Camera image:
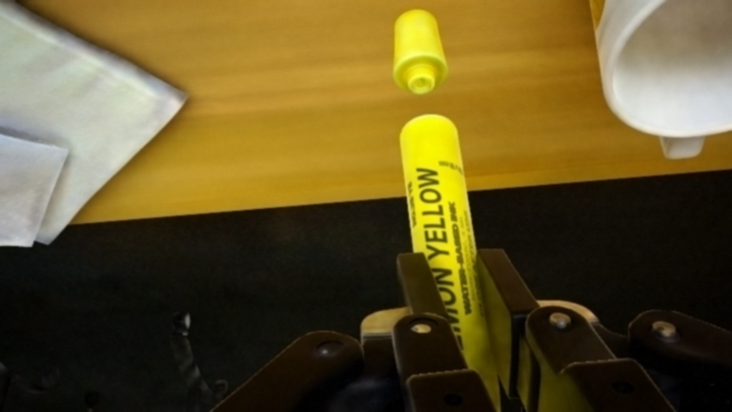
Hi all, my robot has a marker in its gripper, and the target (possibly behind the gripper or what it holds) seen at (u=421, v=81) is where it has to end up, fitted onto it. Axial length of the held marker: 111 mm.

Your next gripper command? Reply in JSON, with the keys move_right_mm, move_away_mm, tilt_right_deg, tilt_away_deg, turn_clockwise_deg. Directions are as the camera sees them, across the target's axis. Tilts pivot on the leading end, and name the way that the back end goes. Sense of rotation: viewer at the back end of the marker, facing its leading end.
{"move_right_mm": -0.5, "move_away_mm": -1.6, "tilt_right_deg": -2, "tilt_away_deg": 0, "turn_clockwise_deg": 0}

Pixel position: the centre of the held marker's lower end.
(427, 132)

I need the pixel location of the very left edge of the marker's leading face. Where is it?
(399, 136)

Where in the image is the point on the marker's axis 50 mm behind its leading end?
(447, 268)

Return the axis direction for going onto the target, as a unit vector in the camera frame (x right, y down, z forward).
[-0.02, -0.82, 0.58]

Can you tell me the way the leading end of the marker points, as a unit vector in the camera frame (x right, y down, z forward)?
[-0.05, -0.81, 0.58]

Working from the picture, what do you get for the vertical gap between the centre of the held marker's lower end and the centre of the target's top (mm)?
21.5 mm

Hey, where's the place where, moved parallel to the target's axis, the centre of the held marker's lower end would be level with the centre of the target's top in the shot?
(423, 84)

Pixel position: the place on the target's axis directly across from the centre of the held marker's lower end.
(426, 129)
